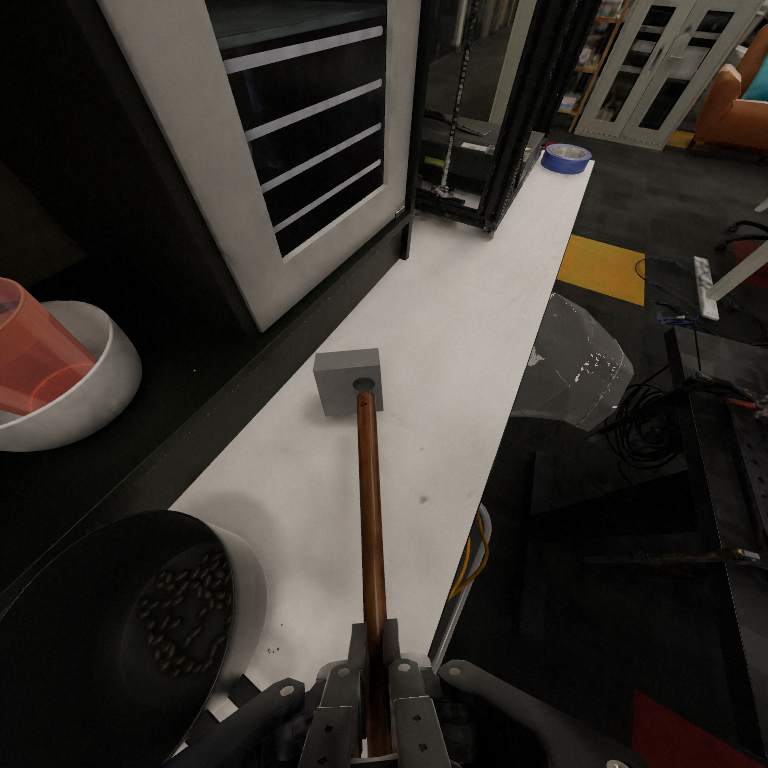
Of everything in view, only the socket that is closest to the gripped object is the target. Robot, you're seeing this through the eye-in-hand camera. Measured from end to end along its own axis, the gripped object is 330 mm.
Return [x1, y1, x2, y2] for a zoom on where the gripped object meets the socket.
[310, 330, 420, 440]
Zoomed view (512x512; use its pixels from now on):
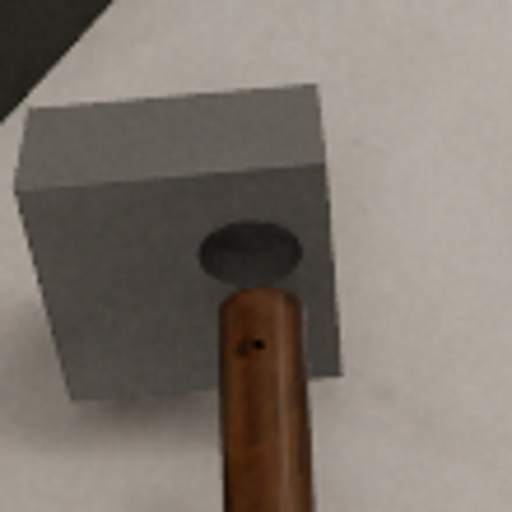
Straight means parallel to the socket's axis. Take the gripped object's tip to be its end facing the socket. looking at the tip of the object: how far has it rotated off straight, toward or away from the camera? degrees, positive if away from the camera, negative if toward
-7°
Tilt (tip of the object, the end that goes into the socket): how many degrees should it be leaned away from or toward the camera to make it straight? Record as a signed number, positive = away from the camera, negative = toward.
7°
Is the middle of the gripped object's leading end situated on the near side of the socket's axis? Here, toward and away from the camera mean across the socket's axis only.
Yes
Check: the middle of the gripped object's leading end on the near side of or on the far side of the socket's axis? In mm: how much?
6.8 mm to the near side
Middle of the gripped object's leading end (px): [260, 302]
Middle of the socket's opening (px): [249, 254]
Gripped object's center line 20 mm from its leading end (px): [264, 386]
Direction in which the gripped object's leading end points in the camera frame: [-0.07, -0.73, 0.68]
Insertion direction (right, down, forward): [-0.08, -0.64, 0.76]
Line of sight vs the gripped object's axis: 49°
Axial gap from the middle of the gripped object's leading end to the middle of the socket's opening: 22.4 mm
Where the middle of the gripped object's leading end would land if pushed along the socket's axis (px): [257, 228]
